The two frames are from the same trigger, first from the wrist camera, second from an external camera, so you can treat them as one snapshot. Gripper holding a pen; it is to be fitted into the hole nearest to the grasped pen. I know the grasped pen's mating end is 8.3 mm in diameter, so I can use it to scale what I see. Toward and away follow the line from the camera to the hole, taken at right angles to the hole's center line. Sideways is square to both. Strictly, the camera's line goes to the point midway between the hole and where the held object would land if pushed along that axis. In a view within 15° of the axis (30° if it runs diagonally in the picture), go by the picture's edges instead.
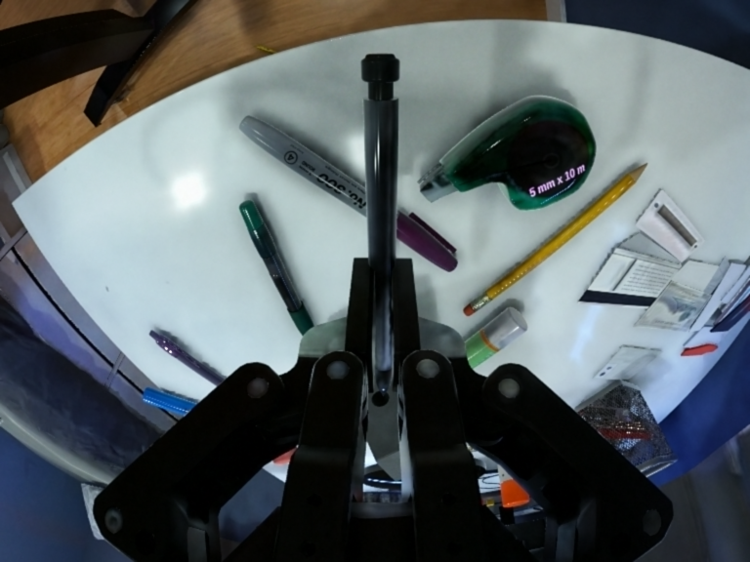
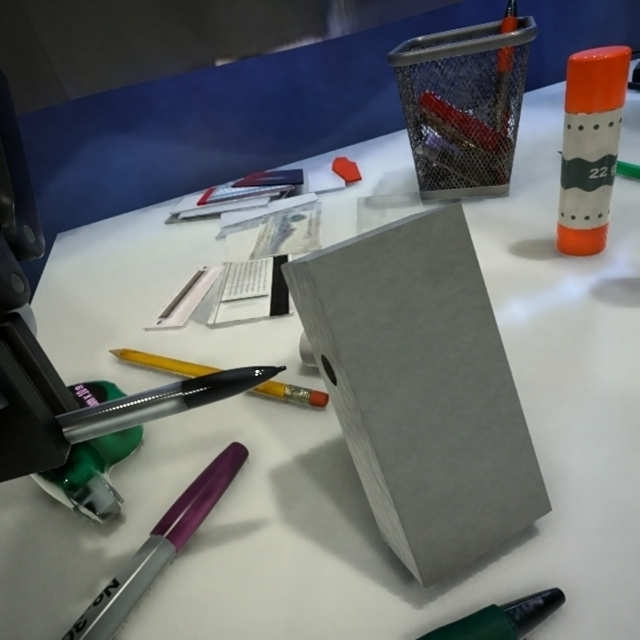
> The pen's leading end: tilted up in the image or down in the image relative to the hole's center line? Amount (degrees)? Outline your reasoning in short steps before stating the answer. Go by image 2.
Leading end at (286, 367)
50 mm back along its center line: (111, 416)
If it were straight, that would be at (107, 447)
The difference has a component of 28.5 px up in the image
At about 3.78 px/mm, that's 28.5 / 3.78 = 7.5 mm
Its tail end leans asin(7.5 / 50) = 9° that way, so its leading end points down in the image
=> 9° down

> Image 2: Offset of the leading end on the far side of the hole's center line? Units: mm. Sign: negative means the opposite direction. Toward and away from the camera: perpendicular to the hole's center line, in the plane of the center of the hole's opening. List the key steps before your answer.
Image 2: leading end at (286, 367), hole at (328, 370)
Image 1: leading end at (383, 394), hole at (380, 398)
Let g be the gap along the axis, d the offset away from image 2's camera, and s the offset downward in image 2
s ≈ -5.6 mm
In image 2 it looks 10.5 mm out along the axis: 0.97 g + 0.23 d = 10.5
In image 1 it looks 2.4 mm across the axis (right is positive): 0.98 d - 0.21 s = 2.4
Solving: g = 10.5 mm, d = 1.2 mm
=> 1.2

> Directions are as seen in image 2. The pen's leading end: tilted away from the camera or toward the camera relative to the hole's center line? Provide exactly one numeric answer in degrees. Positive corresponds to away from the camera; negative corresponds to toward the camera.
-12
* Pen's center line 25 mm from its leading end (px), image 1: (383, 367)
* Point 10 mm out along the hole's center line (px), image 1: (375, 389)
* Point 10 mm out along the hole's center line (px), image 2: (296, 384)
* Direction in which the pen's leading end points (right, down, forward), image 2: [0.96, -0.26, 0.04]
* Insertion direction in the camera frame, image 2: [0.89, -0.38, 0.25]
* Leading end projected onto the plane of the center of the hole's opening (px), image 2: (319, 352)
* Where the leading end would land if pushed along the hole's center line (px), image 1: (388, 403)
